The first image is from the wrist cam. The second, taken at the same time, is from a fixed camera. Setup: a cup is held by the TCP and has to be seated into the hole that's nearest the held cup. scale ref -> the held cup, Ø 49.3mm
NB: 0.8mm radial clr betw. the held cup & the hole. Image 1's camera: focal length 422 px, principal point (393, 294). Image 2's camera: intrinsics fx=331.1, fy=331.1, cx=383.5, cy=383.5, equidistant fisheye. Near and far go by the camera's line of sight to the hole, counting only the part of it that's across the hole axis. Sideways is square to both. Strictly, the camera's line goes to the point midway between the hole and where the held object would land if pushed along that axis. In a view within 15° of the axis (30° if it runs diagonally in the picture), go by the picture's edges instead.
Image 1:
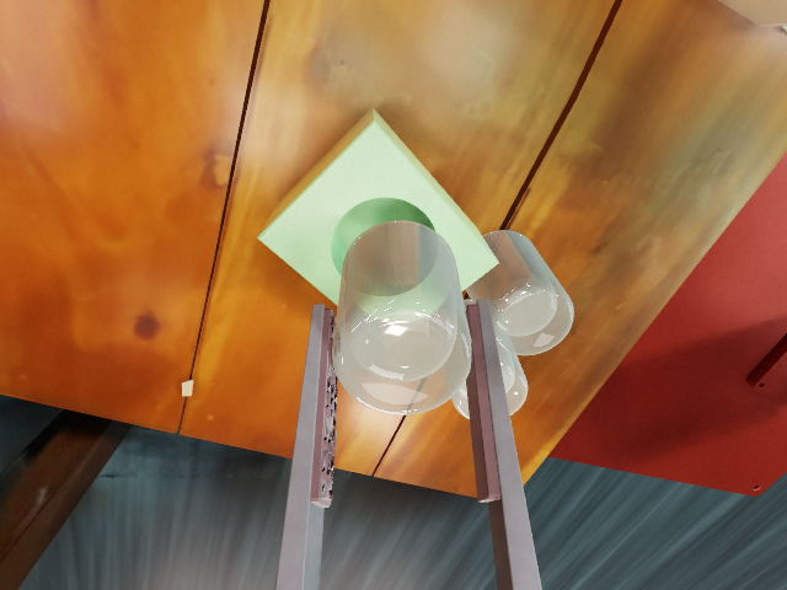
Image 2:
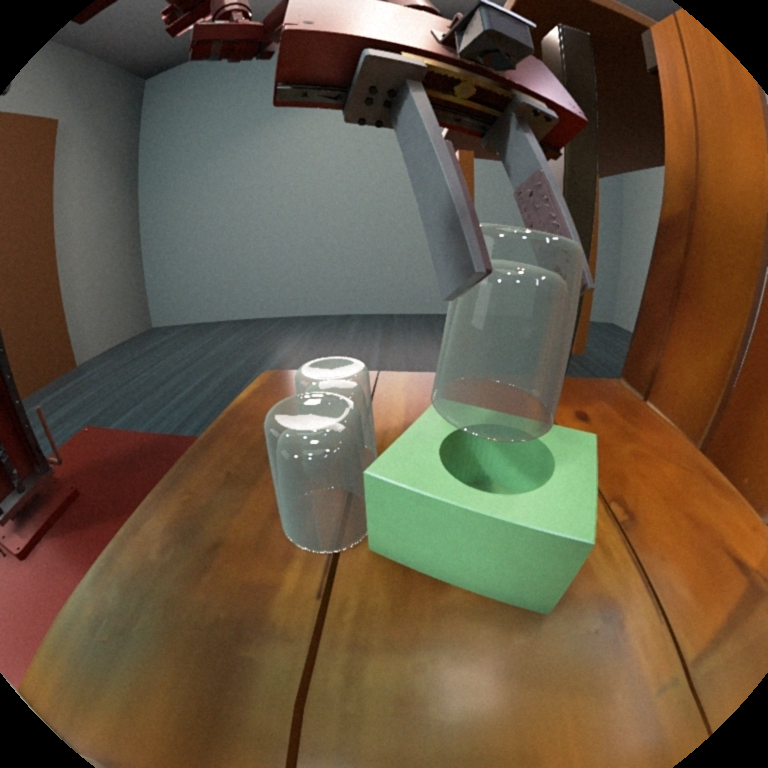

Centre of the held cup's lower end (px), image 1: (399, 275)
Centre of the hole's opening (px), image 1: (384, 250)
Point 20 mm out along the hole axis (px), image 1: (386, 268)
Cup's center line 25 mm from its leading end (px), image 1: (400, 301)
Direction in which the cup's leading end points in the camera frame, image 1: [0.00, -0.44, 0.90]
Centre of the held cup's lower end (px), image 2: (492, 406)
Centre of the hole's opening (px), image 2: (498, 454)
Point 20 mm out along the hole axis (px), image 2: (505, 413)
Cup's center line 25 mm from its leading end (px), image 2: (506, 345)
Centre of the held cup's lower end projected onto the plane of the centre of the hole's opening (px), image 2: (485, 454)
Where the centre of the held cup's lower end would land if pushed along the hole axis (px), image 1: (396, 253)

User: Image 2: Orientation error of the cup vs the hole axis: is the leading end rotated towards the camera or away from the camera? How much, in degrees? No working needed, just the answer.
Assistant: 1 degree away

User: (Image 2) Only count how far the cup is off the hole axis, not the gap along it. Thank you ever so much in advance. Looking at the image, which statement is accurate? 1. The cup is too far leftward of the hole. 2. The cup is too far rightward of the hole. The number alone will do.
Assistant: 1

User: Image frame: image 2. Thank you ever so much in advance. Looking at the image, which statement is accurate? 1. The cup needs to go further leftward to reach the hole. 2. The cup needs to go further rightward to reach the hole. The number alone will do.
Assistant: 2

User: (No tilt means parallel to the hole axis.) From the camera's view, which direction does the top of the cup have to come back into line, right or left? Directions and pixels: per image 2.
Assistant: Left
